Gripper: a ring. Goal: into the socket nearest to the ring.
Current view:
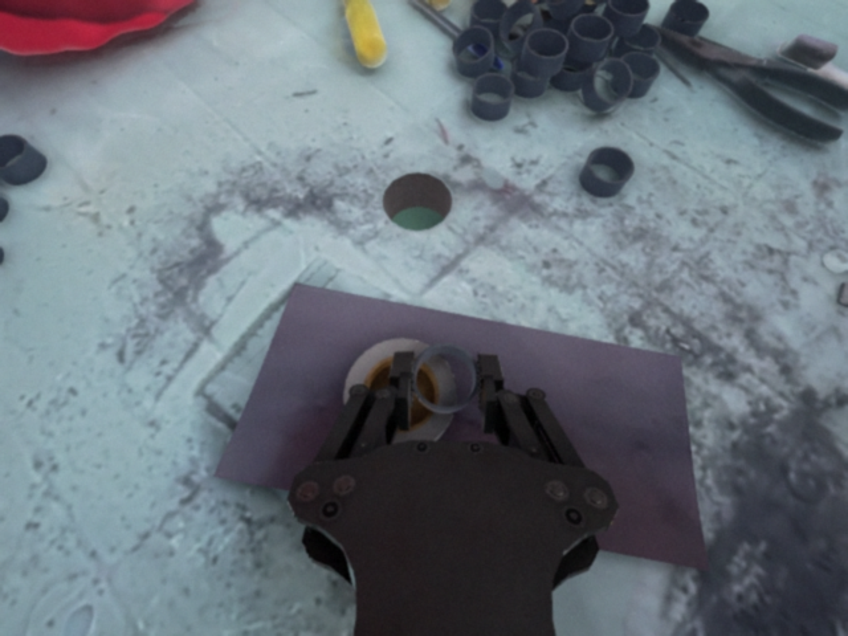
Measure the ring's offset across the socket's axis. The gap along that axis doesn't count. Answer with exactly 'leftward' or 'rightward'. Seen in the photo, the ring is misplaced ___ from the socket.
rightward
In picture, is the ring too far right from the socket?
Yes
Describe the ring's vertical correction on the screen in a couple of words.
Move it down
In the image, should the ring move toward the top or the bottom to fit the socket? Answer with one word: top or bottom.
bottom
